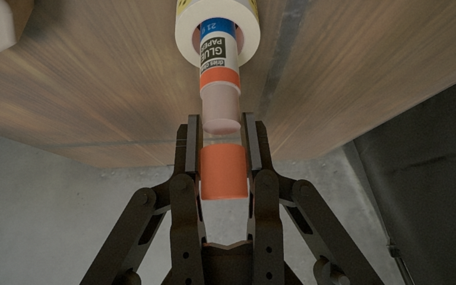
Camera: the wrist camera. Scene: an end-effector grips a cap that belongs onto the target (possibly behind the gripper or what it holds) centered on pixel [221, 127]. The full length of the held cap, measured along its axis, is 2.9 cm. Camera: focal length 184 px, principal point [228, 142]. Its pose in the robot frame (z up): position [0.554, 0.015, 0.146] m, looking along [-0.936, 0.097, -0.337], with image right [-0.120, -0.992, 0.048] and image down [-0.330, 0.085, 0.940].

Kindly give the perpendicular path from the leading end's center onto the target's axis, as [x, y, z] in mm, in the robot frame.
[3.1, -0.4, 0.0]
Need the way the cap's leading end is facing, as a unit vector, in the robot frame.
[0.01, 0.00, -1.00]
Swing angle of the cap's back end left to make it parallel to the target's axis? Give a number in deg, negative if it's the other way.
0
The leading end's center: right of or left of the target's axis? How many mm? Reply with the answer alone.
0 mm
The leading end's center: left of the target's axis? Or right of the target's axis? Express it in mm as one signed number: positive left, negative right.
0
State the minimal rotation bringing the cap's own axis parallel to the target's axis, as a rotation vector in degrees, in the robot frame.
[0, 1, 0]
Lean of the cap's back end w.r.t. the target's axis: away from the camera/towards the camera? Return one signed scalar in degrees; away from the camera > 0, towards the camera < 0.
1
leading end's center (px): [222, 150]
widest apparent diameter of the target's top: 39 px
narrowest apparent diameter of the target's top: 16 px
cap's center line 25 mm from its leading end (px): [224, 192]
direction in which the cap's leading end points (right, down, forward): [-0.05, -0.94, 0.32]
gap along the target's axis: 14 mm
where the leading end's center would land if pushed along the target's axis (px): [221, 129]
